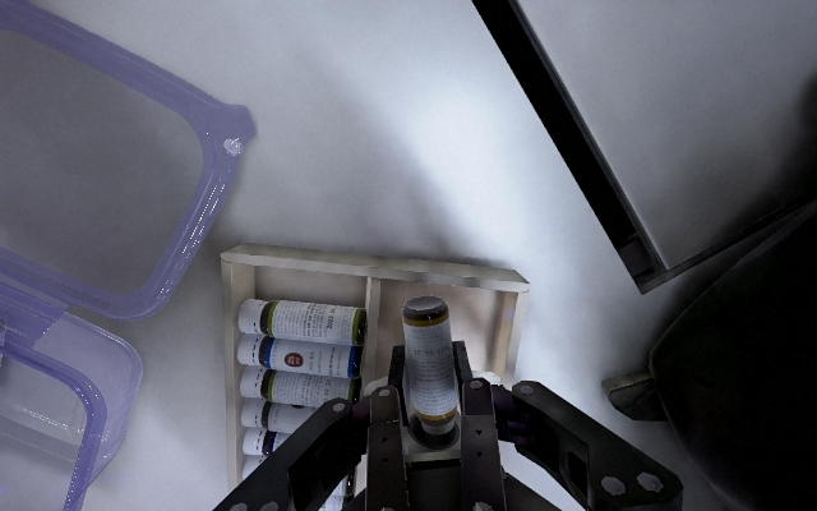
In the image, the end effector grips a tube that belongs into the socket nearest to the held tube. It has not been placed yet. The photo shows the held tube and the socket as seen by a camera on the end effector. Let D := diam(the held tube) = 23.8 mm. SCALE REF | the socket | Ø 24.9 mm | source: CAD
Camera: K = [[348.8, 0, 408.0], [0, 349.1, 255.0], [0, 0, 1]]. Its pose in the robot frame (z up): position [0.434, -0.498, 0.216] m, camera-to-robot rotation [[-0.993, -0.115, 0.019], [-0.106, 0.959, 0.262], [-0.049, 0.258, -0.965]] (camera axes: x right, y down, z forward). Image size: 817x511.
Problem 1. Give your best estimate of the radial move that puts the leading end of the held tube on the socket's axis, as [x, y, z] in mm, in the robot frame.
[2.3, 0.0, 2.2]
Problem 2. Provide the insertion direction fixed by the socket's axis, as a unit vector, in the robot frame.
[0.00, 1.00, 0.00]
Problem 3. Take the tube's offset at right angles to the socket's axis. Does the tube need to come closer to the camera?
Yes.
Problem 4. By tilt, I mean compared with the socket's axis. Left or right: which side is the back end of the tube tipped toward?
Left
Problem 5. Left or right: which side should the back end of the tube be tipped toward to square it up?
Right
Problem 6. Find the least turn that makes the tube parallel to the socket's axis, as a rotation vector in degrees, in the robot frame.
[-1, 0, -13]
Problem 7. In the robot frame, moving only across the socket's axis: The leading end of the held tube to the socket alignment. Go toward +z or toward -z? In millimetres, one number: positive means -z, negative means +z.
-2.2
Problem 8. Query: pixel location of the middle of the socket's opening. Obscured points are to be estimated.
[433, 428]
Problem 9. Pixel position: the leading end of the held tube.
[437, 422]
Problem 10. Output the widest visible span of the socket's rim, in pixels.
46
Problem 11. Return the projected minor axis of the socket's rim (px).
33
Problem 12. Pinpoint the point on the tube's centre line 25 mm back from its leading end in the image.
[433, 382]
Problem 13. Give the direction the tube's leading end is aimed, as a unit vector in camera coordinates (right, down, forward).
[0.12, 0.97, 0.23]
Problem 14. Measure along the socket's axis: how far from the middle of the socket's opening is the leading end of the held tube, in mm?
2.1 mm
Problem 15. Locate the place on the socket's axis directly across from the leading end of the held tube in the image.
[433, 425]
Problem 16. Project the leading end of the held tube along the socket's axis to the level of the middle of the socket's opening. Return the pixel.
[437, 426]
